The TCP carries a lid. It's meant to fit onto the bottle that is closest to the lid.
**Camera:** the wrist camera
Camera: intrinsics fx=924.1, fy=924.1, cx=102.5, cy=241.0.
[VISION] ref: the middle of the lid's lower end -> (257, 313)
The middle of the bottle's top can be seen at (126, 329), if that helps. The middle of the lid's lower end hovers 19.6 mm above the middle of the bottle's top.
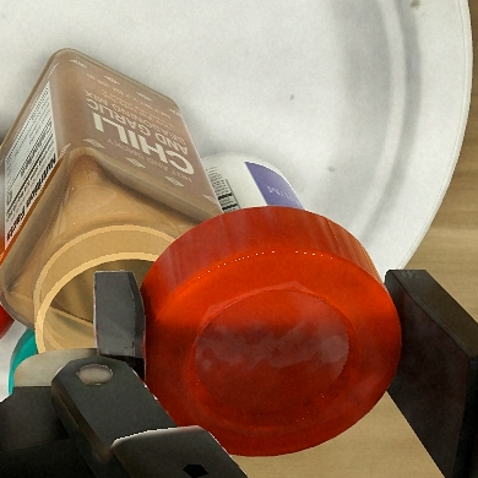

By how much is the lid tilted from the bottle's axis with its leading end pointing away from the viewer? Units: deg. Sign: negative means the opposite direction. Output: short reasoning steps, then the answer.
If it were straight, the lid would be seen about 37° from end-on
It's seen about 36° from end-on
Its rear end leans 37 - 36 = 1° toward the viewer, so its leading end points away from the viewer
Answer: 1
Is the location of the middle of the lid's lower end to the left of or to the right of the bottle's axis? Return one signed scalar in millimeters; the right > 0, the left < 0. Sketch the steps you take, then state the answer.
Leading end at (257, 313), bottle at (126, 329)
Gap along the axis ≈ 19.6 mm
Pushed straight on, it lands at (233, 257)
Its miss has a component of 123.7 px to the right
Scale that way ≈ 5.0 px/mm
Offset = 123.7 / 5.0 = 24.7 mm
Answer: 24.7
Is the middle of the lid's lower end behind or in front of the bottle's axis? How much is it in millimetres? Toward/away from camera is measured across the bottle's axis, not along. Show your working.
Leading end at (257, 313), bottle at (126, 329)
Gap along the axis ≈ 19.6 mm
Pushed straight on, it lands at (233, 257)
Its miss has a component of 38.2 px toward the viewer
Scale that way ≈ 4.12 px/mm
Offset = 38.2 / 4.12 = 9.3 mm
Answer: 9.3 mm in front
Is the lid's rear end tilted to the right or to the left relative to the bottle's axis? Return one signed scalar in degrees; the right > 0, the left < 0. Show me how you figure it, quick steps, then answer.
Leading end at (257, 313)
10 mm back along its center line: (268, 346)
If it were straight, that would be at (271, 347)
The difference has a component of 3.0 px to the left
At about 5.94 px/mm, that's 3.0 / 5.94 = 0.5 mm
Its rear end leans asin(0.5 / 10) = 3° that way, so its leading end points to the right
Answer: -3
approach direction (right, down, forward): [-0.10, -0.50, 0.86]
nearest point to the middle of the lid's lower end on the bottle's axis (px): (138, 391)
